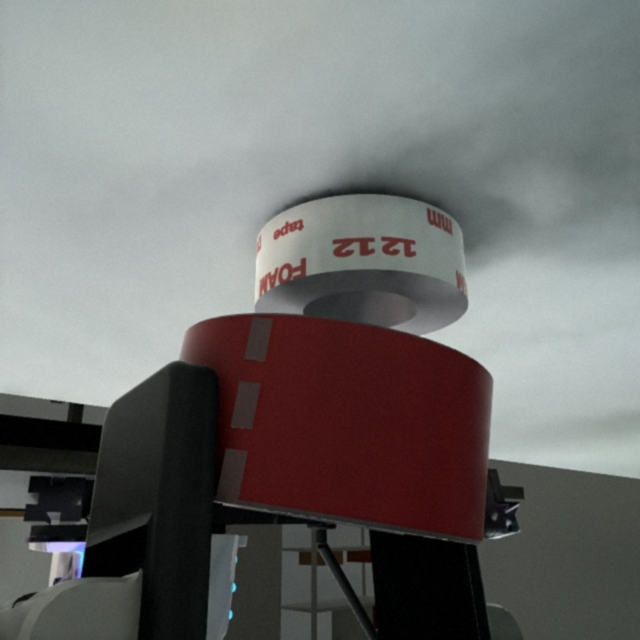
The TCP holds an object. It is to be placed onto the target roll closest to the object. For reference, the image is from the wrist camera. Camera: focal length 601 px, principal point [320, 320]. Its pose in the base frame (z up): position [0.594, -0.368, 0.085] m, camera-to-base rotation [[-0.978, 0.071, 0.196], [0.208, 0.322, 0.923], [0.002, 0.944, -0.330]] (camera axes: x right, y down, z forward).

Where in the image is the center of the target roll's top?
[360, 312]

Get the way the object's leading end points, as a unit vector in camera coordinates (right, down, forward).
[0.15, -0.94, 0.31]

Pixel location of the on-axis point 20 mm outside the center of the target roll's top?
[362, 403]

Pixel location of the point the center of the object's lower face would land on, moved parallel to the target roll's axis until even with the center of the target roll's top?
[334, 271]

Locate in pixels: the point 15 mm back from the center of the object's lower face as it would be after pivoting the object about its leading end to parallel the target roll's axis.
[336, 453]

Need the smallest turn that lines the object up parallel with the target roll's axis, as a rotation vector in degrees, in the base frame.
[-1, -9, 0]

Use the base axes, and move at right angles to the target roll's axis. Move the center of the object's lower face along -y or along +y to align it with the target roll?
+y

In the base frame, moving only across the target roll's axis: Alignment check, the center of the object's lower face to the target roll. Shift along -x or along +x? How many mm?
1.5 mm -x

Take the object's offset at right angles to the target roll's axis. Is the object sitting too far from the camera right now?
No

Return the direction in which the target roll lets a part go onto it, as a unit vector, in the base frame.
[0.00, 0.00, -1.00]
